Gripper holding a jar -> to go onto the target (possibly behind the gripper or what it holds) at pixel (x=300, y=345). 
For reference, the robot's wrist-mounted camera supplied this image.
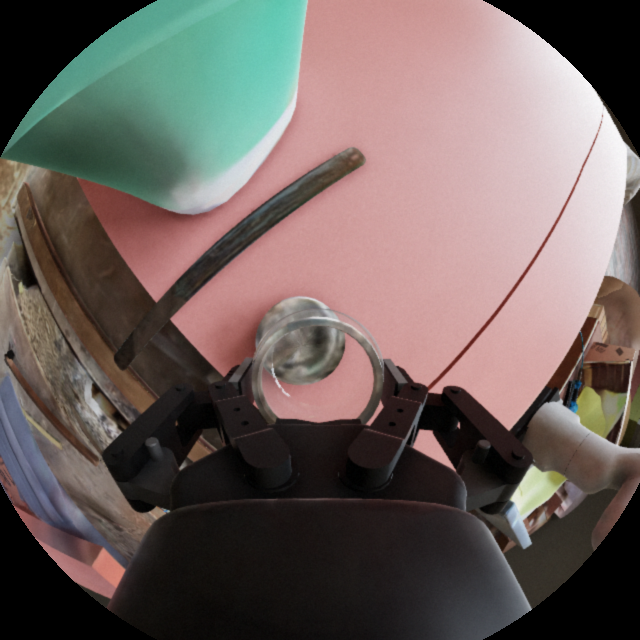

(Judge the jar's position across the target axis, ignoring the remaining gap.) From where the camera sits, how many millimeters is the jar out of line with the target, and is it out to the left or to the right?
10.8 mm, to the right
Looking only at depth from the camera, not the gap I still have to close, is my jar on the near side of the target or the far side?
It's on the far side.
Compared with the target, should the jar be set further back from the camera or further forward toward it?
Further forward
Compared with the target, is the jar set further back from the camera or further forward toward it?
Further back
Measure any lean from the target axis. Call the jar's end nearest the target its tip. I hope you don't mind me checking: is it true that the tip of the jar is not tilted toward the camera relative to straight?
Yes
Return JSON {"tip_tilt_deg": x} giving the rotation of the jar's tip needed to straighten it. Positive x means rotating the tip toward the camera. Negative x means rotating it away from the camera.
{"tip_tilt_deg": 9.7}
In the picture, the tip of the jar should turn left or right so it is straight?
left
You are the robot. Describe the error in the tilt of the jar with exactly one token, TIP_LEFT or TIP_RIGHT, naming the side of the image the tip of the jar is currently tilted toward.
TIP_RIGHT
